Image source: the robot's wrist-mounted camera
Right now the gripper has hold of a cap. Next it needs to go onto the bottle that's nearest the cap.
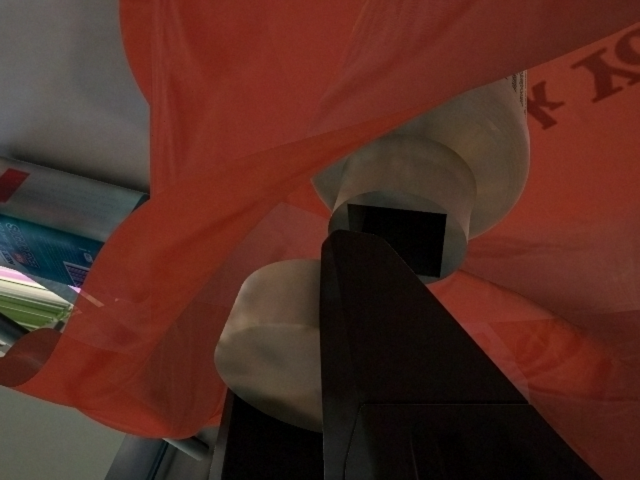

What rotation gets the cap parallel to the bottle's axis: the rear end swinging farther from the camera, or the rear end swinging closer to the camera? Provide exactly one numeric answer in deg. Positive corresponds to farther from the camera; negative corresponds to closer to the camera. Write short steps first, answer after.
Leading end at [332, 324]
10 mm back along its center line: [320, 367]
If it were straight, that would be at [319, 368]
The difference has a component of 0.5 px closer to the camera
At about 2.48 px/mm, that's 0.5 / 2.48 = 0.2 mm
Its rear end leans asin(0.2 / 10) = 1° that way, so its leading end points farther from the camera
Final answer: 1
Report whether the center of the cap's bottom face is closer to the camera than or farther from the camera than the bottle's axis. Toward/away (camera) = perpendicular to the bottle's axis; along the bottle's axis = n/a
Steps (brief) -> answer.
Leading end at [332, 324], bottle at [395, 242]
Gap along the axis ≈ 23.4 mm
Pushed straight on, it lands at [355, 239]
Its miss has a component of 6.7 px farther from the camera
Scale that way ≈ 2.91 px/mm
Offset = 6.7 / 2.91 = 2.3 mm
Final answer: Farther
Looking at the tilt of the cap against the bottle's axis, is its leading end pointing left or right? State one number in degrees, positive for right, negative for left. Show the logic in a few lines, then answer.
Leading end at [332, 324]
10 mm back along its center line: [320, 367]
If it were straight, that would be at [319, 368]
The difference has a component of 0.7 px right
At about 5.28 px/mm, that's 0.7 / 5.28 = 0.1 mm
Its rear end leans asin(0.1 / 10) = 1° that way, so its leading end points left
Final answer: -1
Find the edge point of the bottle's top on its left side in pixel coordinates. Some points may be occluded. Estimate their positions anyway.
[327, 226]
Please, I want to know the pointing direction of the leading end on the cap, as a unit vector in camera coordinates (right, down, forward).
[0.23, -0.72, 0.66]
